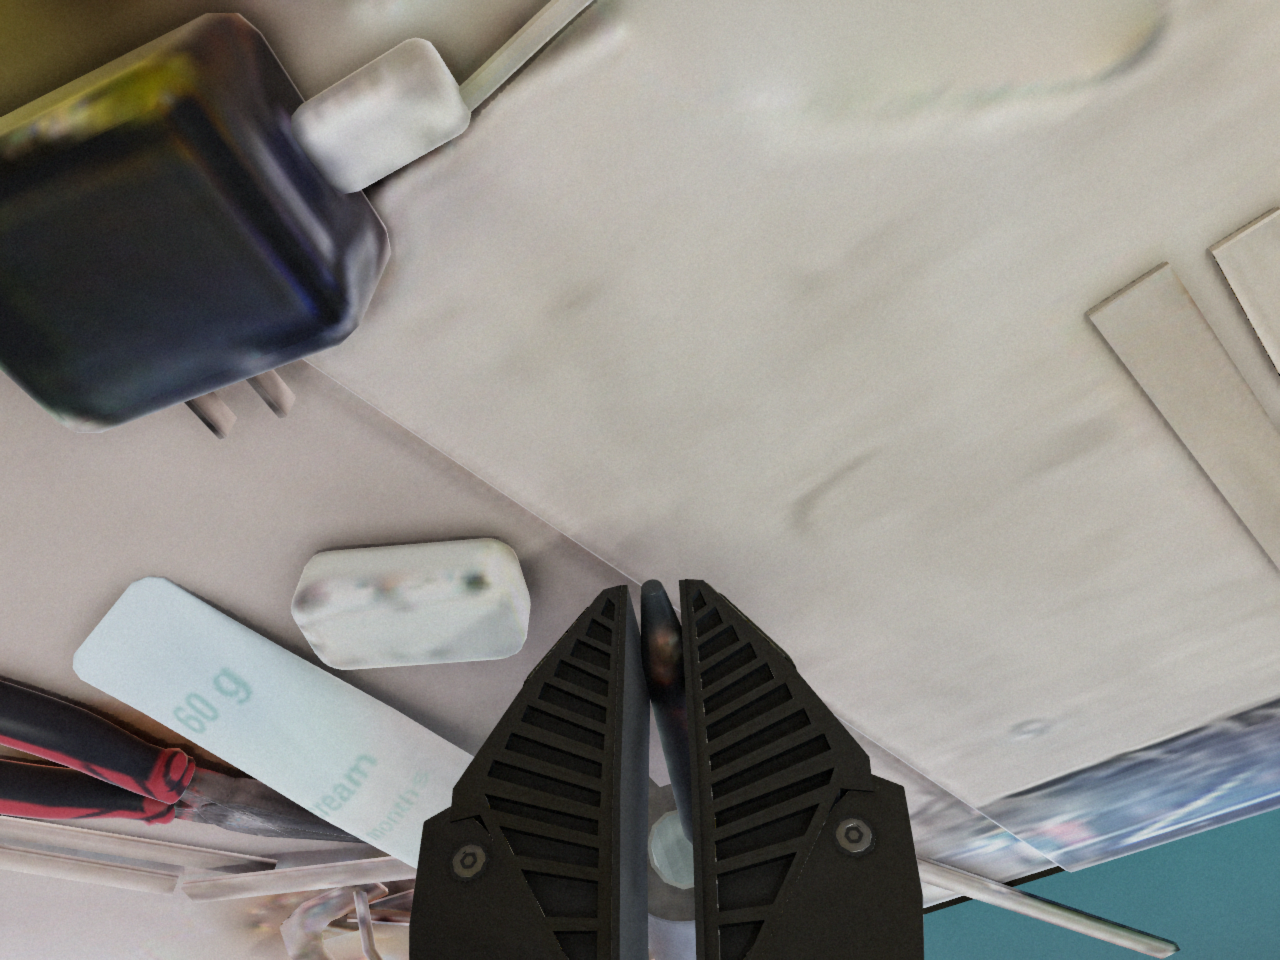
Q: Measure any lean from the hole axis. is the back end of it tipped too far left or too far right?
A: right
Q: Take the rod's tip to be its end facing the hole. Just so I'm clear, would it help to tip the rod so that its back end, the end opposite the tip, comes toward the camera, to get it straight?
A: Yes
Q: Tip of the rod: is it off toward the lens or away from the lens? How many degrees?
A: Toward the lens, 5°
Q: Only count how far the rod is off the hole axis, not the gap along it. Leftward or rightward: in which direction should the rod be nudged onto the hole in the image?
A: Leftward
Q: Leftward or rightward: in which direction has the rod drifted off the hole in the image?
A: Rightward
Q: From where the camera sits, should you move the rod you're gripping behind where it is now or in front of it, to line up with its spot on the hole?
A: In front
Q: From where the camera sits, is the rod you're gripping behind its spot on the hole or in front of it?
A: Behind
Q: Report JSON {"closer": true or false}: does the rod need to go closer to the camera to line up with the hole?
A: {"closer": true}
